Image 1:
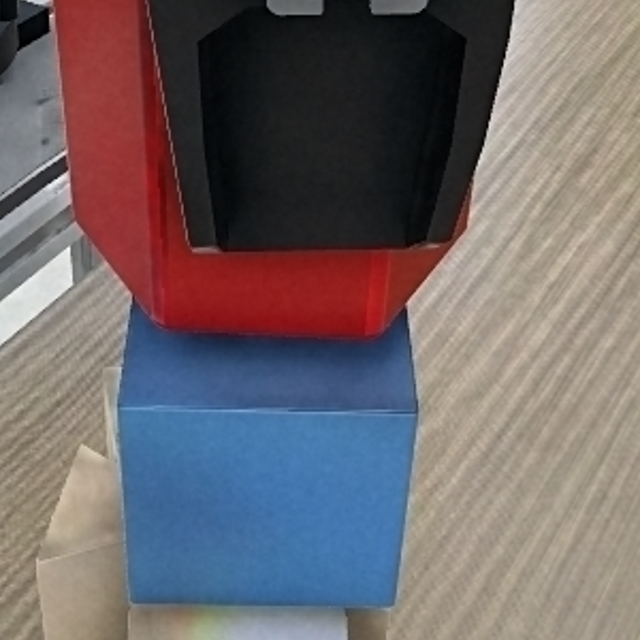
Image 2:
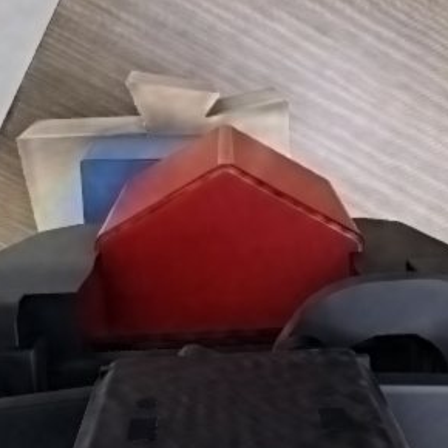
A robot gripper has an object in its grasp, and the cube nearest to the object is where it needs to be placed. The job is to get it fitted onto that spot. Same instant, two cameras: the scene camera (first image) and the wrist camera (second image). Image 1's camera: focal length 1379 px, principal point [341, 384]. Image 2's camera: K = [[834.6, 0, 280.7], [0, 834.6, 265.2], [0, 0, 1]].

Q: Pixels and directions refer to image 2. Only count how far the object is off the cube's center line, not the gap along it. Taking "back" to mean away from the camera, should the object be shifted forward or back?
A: forward
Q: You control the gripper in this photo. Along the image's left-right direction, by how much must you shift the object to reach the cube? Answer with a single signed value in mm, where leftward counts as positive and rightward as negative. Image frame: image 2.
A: +12.8 mm
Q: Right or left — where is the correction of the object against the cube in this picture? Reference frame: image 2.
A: Left
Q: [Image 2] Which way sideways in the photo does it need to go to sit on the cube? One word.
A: left
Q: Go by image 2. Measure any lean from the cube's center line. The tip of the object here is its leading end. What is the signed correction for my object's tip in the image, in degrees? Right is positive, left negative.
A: -3°
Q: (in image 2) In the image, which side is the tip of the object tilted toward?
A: Right
